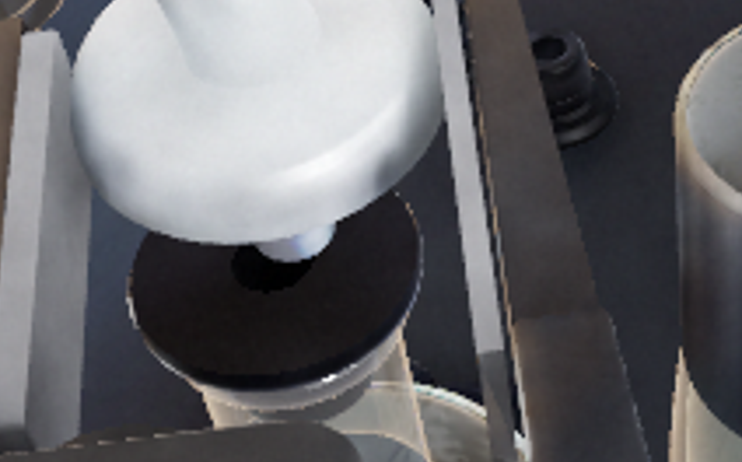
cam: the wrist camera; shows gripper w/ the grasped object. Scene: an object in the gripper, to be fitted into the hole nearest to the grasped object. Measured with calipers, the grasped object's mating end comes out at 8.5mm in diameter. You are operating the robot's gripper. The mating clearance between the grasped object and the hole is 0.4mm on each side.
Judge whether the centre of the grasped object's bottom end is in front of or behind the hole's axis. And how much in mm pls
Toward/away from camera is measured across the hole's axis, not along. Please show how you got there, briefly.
Lower end at (294, 231), hole at (272, 260)
Gap along the axis ≈ 13.1 mm
Pushed straight in, it lands at (317, 316)
Its miss has a component of 65.8 px toward the viewer
Scale that way ≈ 6.69 px/mm
Offset = 65.8 / 6.69 = 9.8 mm
Answer: in front, 9.8 mm
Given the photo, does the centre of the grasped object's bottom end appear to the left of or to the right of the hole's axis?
right
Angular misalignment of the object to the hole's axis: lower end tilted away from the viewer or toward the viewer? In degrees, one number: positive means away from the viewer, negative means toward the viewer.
4
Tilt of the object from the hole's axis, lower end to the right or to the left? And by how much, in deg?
left, 1°
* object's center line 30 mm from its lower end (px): (237, 12)
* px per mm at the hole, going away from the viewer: 6.4
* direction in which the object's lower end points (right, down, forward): [0.15, 0.65, 0.74]
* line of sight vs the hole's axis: 45°
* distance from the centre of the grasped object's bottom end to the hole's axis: 10.3 mm
